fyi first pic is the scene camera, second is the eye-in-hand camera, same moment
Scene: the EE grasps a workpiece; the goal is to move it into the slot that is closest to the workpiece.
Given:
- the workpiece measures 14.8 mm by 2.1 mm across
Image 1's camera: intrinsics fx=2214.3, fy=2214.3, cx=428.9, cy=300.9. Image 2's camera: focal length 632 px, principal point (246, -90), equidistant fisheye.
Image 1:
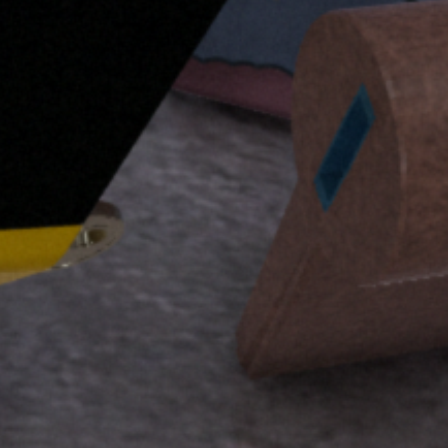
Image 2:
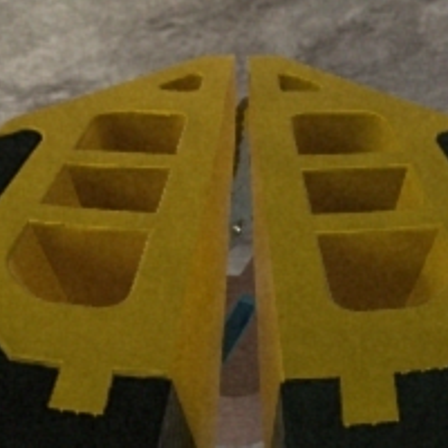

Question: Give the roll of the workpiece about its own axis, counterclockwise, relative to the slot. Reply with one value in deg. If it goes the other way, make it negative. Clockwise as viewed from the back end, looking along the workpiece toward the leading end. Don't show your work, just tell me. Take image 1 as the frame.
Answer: -6

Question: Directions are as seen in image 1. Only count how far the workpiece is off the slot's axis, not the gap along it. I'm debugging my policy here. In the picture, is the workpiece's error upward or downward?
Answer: Downward

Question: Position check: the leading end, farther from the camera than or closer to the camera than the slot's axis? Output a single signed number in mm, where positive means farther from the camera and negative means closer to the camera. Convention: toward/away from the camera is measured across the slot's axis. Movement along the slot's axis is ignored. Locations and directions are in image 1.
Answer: 3.8

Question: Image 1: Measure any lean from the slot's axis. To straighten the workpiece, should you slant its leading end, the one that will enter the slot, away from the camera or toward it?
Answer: away

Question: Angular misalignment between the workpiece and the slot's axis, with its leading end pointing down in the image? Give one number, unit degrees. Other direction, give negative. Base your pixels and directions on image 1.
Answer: -8

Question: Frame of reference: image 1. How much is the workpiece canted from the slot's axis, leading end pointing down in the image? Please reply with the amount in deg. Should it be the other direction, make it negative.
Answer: -8

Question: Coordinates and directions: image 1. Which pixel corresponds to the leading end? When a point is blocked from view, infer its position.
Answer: (123, 219)

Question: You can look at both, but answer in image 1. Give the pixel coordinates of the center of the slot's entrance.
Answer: (343, 150)

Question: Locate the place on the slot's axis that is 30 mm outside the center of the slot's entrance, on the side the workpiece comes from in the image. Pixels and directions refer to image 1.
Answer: (81, 183)

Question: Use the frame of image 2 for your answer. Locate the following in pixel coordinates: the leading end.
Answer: (230, 245)

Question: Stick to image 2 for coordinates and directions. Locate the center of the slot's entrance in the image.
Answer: (230, 333)

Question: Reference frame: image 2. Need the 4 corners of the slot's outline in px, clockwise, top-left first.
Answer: (239, 299), (256, 306), (220, 367), (202, 360)

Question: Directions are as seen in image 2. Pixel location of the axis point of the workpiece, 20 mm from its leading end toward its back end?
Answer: (241, 157)

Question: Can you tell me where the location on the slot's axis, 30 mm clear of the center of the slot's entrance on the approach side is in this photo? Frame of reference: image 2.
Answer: (226, 256)

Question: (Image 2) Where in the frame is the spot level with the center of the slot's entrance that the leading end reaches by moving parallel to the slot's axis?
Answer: (233, 310)

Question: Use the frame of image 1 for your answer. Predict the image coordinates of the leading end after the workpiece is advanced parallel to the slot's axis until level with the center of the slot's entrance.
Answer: (335, 190)

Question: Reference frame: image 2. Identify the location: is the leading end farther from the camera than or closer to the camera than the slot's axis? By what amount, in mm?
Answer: 5.7 mm farther

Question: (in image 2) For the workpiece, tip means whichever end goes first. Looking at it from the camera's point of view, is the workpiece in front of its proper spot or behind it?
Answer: behind

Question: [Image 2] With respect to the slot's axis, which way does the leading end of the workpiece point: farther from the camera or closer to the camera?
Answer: Closer

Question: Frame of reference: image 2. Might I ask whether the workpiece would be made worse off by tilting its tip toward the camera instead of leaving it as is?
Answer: Yes
